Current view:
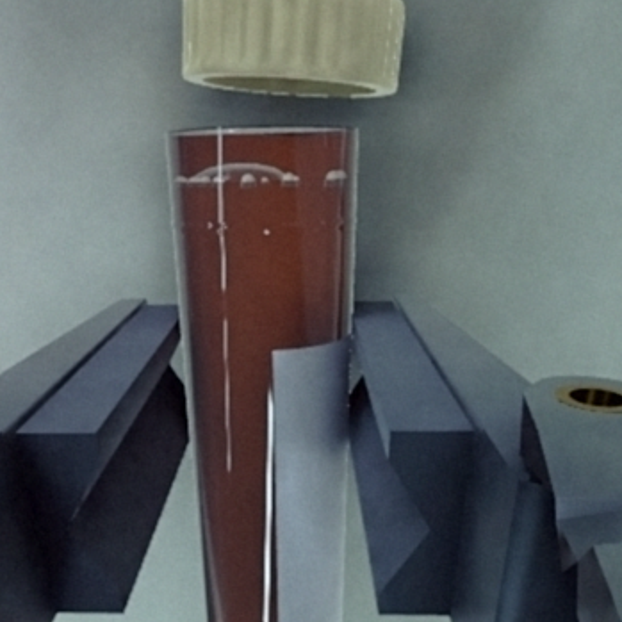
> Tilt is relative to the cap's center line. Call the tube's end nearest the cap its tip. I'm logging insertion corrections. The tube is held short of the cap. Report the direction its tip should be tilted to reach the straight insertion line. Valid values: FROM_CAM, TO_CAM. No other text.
TO_CAM
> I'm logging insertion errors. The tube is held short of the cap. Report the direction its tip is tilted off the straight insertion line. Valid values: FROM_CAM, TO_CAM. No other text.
FROM_CAM
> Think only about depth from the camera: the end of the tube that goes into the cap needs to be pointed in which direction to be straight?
Toward the camera
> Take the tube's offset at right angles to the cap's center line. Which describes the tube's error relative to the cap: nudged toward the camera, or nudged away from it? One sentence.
It's nudged toward the camera.
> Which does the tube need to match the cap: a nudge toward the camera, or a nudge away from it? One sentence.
It needs a nudge away from the camera.
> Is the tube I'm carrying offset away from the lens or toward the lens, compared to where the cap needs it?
It's offset toward the lens.
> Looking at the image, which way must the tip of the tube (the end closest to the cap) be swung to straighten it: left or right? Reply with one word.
right
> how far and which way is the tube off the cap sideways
4 mm left
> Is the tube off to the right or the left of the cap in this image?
The left
